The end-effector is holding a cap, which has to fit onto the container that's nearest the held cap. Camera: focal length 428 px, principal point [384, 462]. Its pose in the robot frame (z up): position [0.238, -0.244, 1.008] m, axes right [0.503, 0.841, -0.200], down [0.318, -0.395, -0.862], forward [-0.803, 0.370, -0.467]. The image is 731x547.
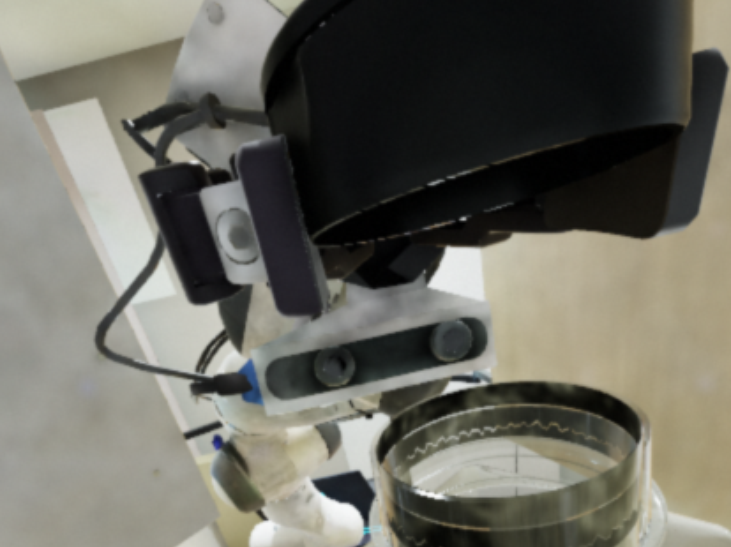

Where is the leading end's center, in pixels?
[473, 200]

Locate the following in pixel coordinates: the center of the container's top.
[497, 426]

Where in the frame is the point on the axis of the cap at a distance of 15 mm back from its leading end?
[456, 81]

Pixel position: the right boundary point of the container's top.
[646, 411]

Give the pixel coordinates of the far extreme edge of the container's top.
[493, 381]

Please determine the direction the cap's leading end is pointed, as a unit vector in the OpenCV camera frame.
[0.24, 0.89, 0.38]

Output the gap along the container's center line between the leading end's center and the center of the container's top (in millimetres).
36.7 mm

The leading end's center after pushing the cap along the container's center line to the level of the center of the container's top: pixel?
[493, 416]

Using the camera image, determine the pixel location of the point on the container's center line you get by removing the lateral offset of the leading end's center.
[477, 198]

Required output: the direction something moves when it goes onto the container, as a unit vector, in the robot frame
[0.00, 0.00, -1.00]

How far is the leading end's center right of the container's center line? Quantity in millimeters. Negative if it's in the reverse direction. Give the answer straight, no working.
-0.6

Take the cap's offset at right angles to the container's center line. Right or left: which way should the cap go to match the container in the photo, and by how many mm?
Right, 0.6 mm

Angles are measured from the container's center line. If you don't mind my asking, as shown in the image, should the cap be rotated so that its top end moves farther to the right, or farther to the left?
Its top end should move 3.2° farther to the right.

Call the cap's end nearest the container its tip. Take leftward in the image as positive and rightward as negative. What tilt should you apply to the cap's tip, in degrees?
3.2°

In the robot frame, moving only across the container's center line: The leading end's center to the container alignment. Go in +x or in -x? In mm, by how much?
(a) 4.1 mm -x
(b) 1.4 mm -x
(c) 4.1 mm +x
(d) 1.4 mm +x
c

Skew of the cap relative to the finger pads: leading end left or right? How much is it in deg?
Right, 2.0°

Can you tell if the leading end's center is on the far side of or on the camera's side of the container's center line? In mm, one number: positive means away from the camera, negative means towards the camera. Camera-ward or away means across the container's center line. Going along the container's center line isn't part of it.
5.0

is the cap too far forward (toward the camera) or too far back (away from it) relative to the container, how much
too far back, 5.0 mm

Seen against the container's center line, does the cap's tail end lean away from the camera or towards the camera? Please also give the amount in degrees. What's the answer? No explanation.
Away, 4.7°
